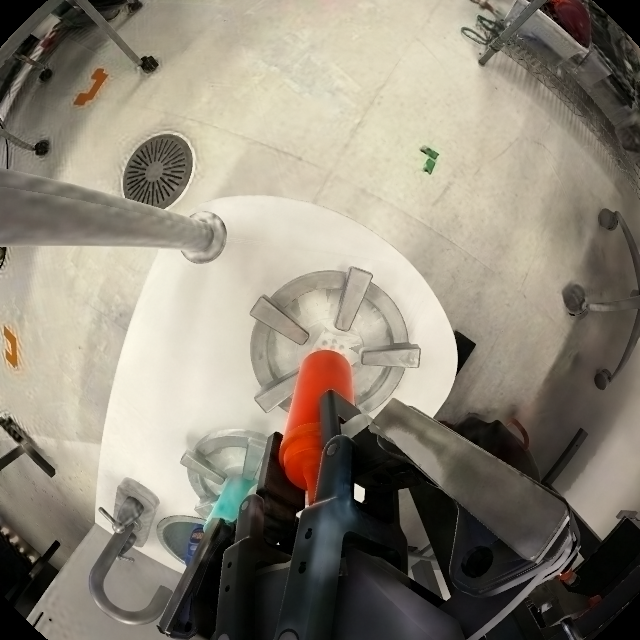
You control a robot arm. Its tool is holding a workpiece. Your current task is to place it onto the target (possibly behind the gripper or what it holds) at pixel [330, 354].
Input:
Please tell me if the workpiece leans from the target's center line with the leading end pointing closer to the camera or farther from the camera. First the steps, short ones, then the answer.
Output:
If it were straight, the workpiece would be seen about 21° from end-on
It's seen about 27° from end-on
Its tail end leans 27 - 21 = 6° farther from the camera, so its leading end points closer to the camera
Final answer: closer
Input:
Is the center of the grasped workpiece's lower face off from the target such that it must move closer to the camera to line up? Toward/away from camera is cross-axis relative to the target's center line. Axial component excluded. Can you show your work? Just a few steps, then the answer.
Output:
Leading end at [325, 373], target at [330, 354]
Gap along the axis ≈ 35.7 mm
Pushed straight on, it lands at [324, 357]
Its miss has a component of 2.3 px farther from the camera
Scale that way ≈ 1.18 px/mm
Offset = 2.3 / 1.18 = 1.9 mm
Final answer: yes
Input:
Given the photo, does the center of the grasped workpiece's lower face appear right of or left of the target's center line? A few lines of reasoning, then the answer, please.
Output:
Leading end at [325, 373], target at [330, 354]
Gap along the axis ≈ 35.7 mm
Pushed straight on, it lands at [324, 357]
Its miss has a component of 6.3 px left
Scale that way ≈ 1.24 px/mm
Offset = 6.3 / 1.24 = 5.1 mm
Final answer: left
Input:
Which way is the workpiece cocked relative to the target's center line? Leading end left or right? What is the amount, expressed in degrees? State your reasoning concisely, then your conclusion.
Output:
Leading end at [325, 373]
50 mm back along its center line: [324, 415]
If it were straight, that would be at [327, 406]
The difference has a component of 4.7 px left
At about 1.89 px/mm, that's 4.7 / 1.89 = 2.5 mm
Its tail end leans asin(2.5 / 50) = 3° that way, so its leading end points right
Final answer: 3° right
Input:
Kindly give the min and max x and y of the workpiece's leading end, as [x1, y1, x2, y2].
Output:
[299, 349, 351, 395]
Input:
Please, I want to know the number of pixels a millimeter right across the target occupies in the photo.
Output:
1.2
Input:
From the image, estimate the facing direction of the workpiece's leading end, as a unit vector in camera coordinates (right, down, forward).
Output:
[0.03, -0.29, 0.96]
